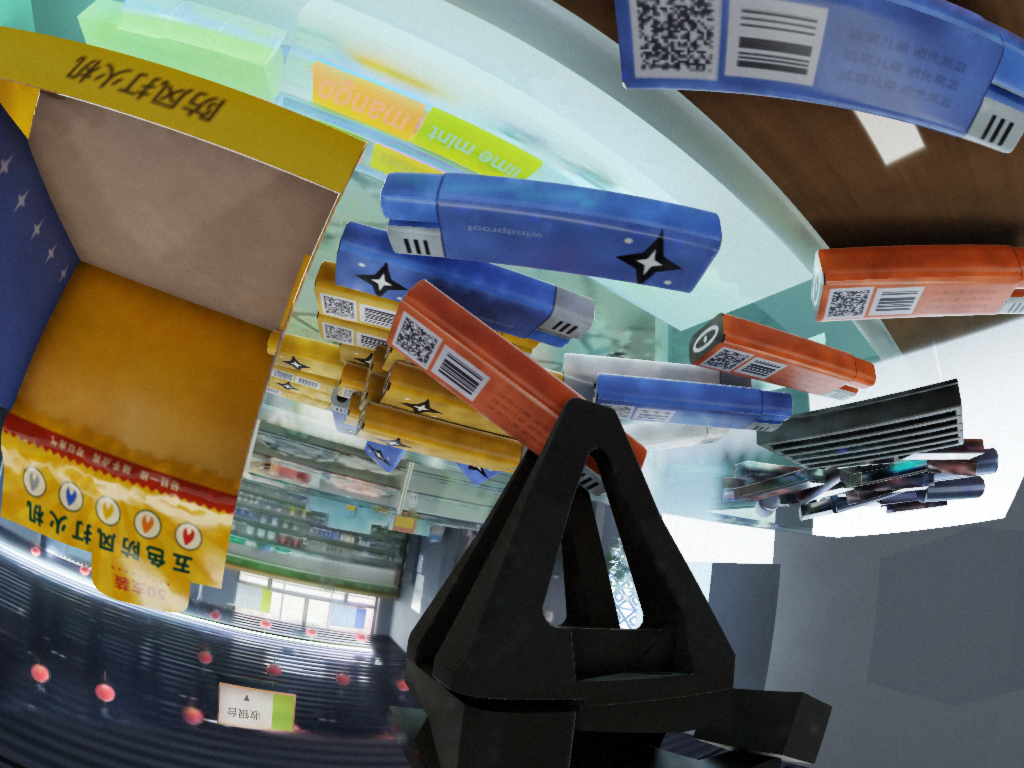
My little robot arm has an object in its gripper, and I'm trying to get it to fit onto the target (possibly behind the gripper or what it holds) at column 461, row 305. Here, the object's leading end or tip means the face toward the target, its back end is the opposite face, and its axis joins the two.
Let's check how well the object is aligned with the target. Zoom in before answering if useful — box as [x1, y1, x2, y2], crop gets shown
[230, 130, 800, 700]
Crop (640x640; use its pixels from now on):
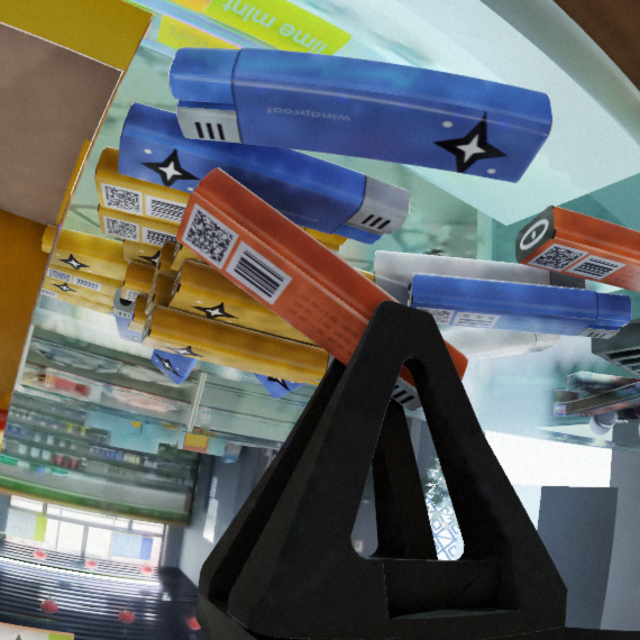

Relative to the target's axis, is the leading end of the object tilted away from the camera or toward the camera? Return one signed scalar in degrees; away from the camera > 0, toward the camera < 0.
20

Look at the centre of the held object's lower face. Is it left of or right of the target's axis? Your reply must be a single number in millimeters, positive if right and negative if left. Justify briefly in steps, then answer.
Leading end at (330, 282), target at (259, 197)
Gap along the axis ≈ 21.0 mm
Pushed straight on, it lands at (340, 213)
Its miss has a component of 82.6 px right
Scale that way ≈ 3.57 px/mm
Offset = 82.6 / 3.57 = 23.1 mm
=> 23.1

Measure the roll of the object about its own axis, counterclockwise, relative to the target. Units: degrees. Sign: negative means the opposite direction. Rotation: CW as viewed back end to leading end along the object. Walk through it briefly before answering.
Across its leading end, its midline runs from (208, 191) to (447, 369)
Matched to the target, that would run from (209, 188) to (444, 371)
So it's rolled about 2° counterclockwise
=> 2

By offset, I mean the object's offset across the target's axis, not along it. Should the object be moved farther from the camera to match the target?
No

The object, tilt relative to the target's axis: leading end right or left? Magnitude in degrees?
right, 21°
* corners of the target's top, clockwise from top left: (118, 133), (409, 223), (371, 250), (116, 175)
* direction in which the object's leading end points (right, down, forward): [0.44, -0.66, 0.61]
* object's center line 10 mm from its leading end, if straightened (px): (325, 318)
